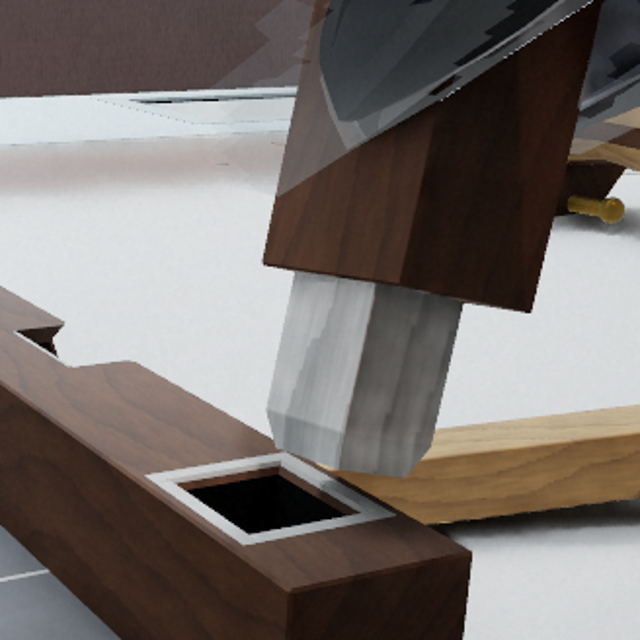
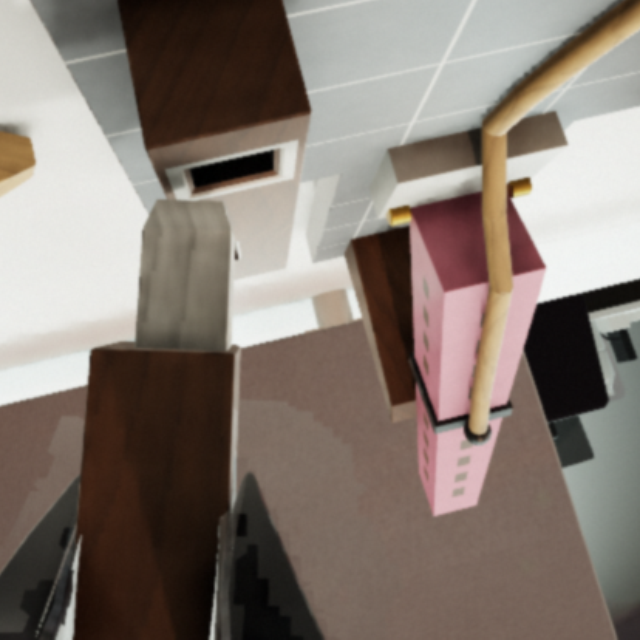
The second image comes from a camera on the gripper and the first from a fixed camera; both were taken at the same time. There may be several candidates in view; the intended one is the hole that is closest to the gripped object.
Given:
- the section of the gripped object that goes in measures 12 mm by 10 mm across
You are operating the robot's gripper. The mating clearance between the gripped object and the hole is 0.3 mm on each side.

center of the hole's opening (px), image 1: (266,495)
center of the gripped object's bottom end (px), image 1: (339,462)
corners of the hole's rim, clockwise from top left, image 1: (176,480), (280,462), (361,510), (250,531)
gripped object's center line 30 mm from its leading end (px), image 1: (412,125)
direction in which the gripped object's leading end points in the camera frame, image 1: [-0.19, 0.97, 0.15]
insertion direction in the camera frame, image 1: [0.00, 0.93, 0.36]
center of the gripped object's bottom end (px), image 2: (192,204)
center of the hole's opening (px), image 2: (234,174)
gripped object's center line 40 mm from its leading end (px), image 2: (173,584)
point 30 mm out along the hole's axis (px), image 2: (291,431)
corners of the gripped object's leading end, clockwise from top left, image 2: (151,198), (227,200), (230,210), (161,208)
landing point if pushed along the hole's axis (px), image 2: (187,178)
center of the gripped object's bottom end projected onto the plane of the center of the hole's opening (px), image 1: (336,496)
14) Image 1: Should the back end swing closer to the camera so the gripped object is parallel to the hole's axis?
yes
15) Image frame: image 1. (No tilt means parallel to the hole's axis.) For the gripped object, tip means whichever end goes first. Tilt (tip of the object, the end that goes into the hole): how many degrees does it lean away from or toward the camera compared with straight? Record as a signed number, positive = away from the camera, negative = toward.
-14°
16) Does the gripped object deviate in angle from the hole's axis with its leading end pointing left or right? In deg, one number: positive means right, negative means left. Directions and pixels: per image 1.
-8
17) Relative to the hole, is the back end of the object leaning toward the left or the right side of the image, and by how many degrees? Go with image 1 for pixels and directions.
Toward the right side, 8 degrees
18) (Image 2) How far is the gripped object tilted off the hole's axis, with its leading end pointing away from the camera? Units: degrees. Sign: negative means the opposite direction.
-7
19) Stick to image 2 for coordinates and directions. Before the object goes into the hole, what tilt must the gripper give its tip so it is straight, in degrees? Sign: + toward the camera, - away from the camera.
-7°
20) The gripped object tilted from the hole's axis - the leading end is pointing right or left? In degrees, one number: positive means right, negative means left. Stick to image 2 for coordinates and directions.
15
